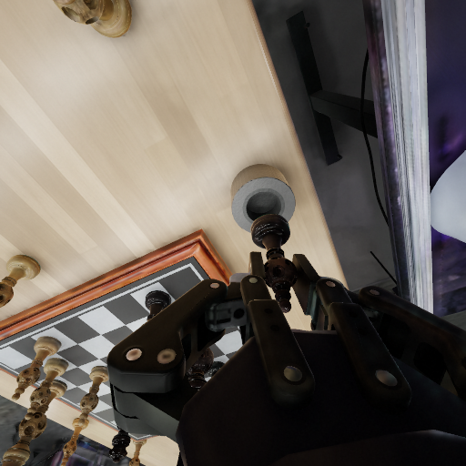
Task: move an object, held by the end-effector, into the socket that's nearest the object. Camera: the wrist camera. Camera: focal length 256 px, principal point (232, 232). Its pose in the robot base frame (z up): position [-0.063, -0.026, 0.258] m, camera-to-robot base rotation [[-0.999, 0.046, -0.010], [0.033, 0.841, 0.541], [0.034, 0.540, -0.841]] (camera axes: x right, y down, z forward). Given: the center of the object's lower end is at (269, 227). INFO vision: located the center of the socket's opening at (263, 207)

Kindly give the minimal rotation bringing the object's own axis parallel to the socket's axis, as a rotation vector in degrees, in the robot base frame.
[9, -1, 0]
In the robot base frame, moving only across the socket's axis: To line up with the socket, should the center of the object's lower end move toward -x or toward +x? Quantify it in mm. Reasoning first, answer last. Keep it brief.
Move to the right ≈ 0.0 mm, along [-0.96, -0.28, 0.00]
Move away from the viewer ≈ 2.1 mm, along [-0.28, 0.96, 0.00]
x: 0.0 × -0.96 + 2.1 × -0.28 = -0.6 mm
=> -x, 0.6 mm
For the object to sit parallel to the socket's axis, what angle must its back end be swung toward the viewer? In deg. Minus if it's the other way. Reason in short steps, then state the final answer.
If it were straight, the object would be seen about 33° from end-on
It's seen about 42° from end-on
Its back end leans 42 - 33 = 9° away from the viewer, so its leading end points toward the viewer
=> +9
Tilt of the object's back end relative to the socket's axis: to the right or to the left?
left
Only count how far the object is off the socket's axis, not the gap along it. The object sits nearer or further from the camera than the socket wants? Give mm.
Nearer, 2.1 mm.
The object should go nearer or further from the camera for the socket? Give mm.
Further, 2.1 mm.
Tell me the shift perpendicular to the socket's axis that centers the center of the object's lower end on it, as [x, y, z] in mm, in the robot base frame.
[-0.6, 2.1, 0.0]
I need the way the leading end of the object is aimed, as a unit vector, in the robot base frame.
[-0.01, -0.16, -0.99]
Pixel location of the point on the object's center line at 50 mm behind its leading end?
(280, 282)
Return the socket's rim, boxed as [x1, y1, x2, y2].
[246, 191, 281, 223]
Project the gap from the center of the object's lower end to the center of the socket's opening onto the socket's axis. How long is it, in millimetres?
36.2 mm
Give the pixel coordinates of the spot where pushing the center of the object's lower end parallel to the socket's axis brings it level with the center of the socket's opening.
(262, 205)
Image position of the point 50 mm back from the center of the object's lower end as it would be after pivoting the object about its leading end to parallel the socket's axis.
(282, 273)
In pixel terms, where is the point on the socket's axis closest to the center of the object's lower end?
(270, 230)
